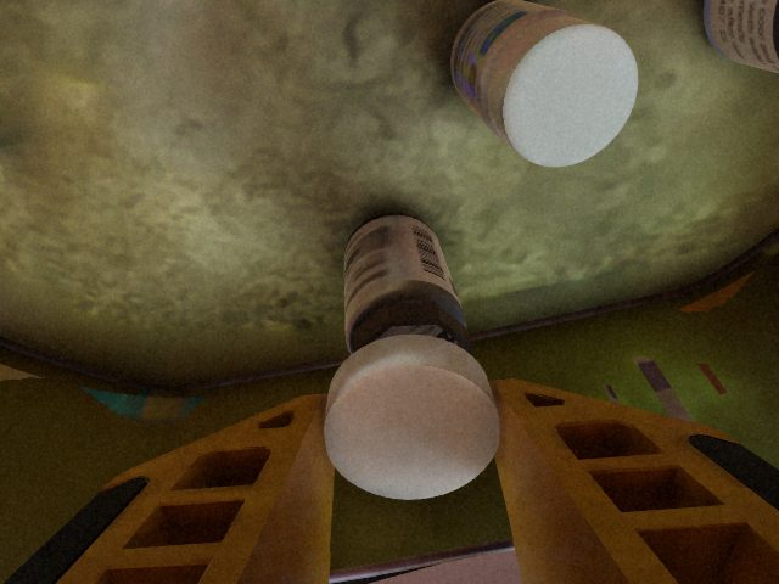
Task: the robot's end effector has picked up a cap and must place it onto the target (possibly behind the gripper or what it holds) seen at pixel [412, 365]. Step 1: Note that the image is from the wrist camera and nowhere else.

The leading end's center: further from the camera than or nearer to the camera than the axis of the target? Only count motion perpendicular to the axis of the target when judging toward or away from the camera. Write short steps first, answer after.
Leading end at (409, 401), target at (412, 365)
Gap along the axis ≈ 11.4 mm
Pushed straight on, it lands at (403, 363)
Its miss has a component of 3.3 px nearer to the camera
Scale that way ≈ 3.28 px/mm
Offset = 3.3 / 3.28 = 1.0 mm
So: nearer

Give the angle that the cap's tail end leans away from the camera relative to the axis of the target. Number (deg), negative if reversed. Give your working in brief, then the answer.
If it were straight, the cap would be seen about 48° from end-on
It's seen about 40° from end-on
Its tail end leans 48 - 40 = 8° nearer to the camera, so its leading end points further from the camera
So: -8

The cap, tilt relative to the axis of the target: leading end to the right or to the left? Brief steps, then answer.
Leading end at (409, 401)
10 mm back along its center line: (411, 437)
If it were straight, that would be at (415, 441)
The difference has a component of 2.8 px to the left
At about 5.35 px/mm, that's 2.8 / 5.35 = 0.5 mm
Its tail end leans asin(0.5 / 10) = 3° that way, so its leading end points to the right
So: right
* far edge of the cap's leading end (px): (418, 460)
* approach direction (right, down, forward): [-0.08, -0.56, 0.82]
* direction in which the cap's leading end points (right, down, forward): [-0.01, -0.46, 0.89]
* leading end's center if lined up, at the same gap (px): (418, 403)
